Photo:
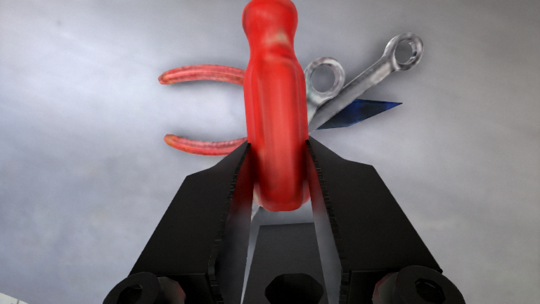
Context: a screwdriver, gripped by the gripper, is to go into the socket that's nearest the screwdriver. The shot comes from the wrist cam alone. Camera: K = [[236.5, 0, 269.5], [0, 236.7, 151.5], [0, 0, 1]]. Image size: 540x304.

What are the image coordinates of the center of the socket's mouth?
(293, 290)

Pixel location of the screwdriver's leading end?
(282, 206)

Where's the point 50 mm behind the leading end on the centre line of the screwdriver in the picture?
(272, 62)

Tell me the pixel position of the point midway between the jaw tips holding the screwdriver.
(279, 142)

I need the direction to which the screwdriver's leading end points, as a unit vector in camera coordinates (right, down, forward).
[0.07, 0.99, 0.10]

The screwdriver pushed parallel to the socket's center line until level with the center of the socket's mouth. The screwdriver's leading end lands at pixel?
(289, 294)

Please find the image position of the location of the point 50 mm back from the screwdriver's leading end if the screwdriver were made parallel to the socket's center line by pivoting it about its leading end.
(271, 62)

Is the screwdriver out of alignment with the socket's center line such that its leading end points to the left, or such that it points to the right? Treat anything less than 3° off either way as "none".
none

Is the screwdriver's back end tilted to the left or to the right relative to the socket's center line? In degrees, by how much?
right, 1°

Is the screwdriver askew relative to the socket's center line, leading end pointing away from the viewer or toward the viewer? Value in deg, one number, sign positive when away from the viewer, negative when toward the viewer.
0

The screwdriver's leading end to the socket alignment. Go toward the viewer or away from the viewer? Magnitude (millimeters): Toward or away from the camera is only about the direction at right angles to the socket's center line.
away, 2 mm

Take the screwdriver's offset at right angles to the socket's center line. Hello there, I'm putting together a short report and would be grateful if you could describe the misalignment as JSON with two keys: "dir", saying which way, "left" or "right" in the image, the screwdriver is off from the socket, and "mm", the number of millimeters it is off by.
{"dir": "left", "mm": 2}

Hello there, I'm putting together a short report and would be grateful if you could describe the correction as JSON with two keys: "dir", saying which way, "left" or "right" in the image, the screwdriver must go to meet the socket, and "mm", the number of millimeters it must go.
{"dir": "right", "mm": 2}

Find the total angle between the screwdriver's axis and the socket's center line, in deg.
1°
